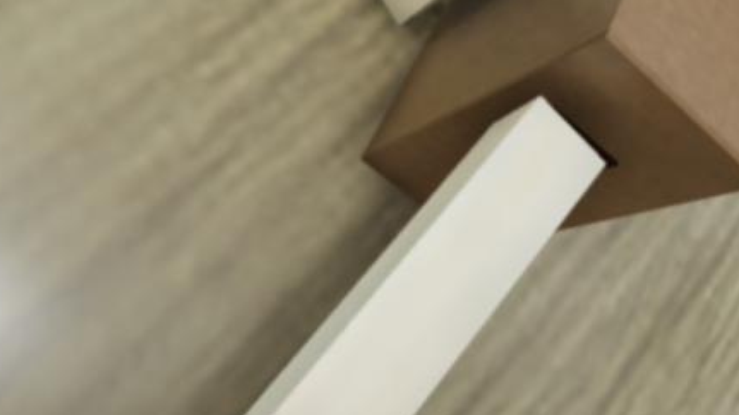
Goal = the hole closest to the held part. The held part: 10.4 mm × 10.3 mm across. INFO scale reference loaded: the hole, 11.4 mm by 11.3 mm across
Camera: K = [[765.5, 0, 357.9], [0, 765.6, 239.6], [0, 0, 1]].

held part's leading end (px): (547, 142)
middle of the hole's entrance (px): (553, 147)
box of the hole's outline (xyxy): [490, 105, 620, 184]
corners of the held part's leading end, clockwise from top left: (493, 122), (541, 94), (607, 163), (553, 184)
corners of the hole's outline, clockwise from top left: (490, 132), (552, 105), (620, 164), (553, 184)
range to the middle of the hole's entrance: 9.4 cm
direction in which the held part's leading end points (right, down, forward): [0.62, -0.72, 0.31]
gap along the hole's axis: 3.3 mm
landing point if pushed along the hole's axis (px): (558, 119)
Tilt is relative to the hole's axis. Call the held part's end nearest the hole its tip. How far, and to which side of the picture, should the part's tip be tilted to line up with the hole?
12.5° to the left
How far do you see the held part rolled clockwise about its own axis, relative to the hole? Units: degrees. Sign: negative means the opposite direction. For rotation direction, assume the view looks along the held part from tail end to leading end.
-7.1
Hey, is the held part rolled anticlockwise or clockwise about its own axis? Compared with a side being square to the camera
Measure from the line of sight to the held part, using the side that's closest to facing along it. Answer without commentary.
clockwise
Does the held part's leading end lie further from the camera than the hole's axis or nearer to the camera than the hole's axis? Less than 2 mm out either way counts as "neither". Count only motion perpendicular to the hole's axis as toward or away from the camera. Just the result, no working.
nearer
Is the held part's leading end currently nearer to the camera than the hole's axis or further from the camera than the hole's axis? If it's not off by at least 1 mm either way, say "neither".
nearer
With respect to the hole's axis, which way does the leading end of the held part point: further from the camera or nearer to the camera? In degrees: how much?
0.2° further
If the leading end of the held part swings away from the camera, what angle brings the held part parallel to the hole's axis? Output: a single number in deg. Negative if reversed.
-0.2
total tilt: 12.5°
